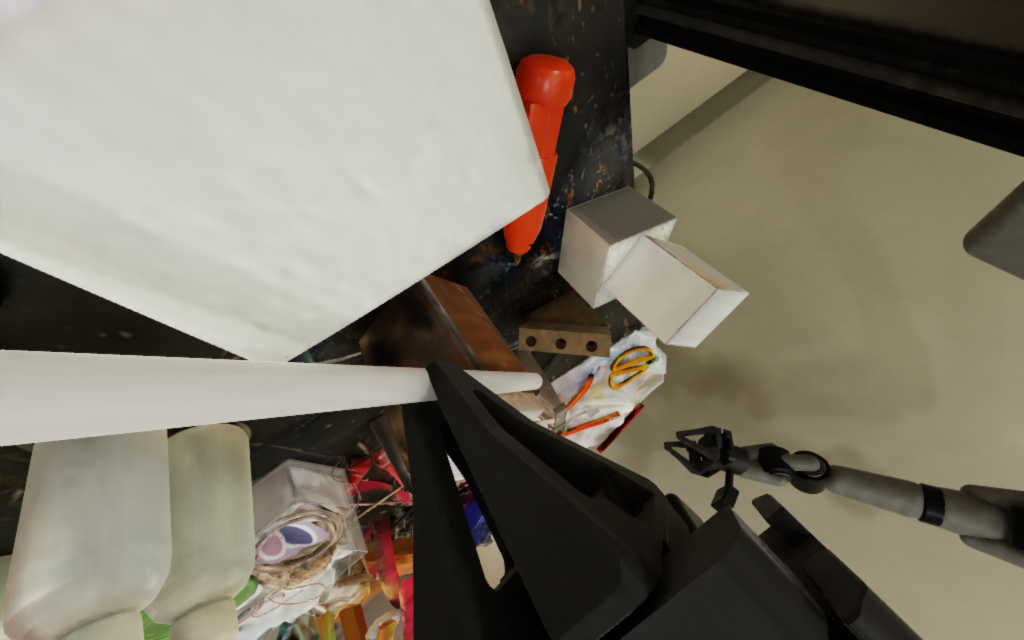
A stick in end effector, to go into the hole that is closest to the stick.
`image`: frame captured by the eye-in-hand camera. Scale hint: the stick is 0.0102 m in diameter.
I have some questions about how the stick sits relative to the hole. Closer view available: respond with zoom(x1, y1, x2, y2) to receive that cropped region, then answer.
zoom(480, 310, 590, 420)
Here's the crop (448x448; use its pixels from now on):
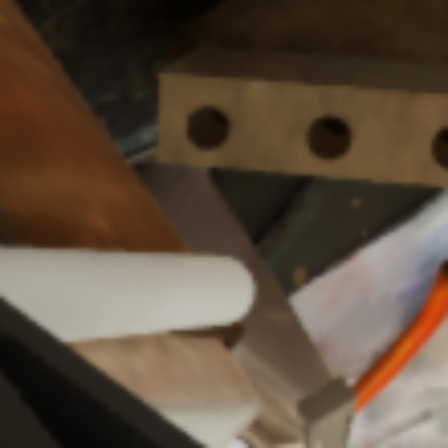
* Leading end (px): (223, 290)
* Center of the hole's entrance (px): (329, 138)
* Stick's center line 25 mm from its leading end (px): (171, 291)
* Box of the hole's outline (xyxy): [306, 115, 352, 160]
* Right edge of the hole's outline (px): (352, 138)
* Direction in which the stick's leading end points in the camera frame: [0.34, 0.15, 0.93]
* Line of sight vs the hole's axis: 10 degrees
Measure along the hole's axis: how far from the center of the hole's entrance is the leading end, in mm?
Can't tell exactly from nearly end-on: about 119 to 156 mm. A side view would settle it.
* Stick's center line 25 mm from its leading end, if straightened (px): (196, 338)
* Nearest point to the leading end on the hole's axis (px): (259, 287)
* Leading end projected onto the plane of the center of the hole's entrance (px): (306, 140)
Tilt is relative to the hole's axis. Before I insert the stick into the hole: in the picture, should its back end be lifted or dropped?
Dropped
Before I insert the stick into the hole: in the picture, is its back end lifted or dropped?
Lifted
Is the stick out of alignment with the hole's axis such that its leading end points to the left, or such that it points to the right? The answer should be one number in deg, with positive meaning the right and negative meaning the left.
9
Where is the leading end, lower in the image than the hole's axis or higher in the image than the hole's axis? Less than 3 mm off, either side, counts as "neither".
neither
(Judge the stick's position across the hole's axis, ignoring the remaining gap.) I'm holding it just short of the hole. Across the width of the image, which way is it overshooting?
To the left.
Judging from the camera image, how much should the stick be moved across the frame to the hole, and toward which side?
6 mm toward the right
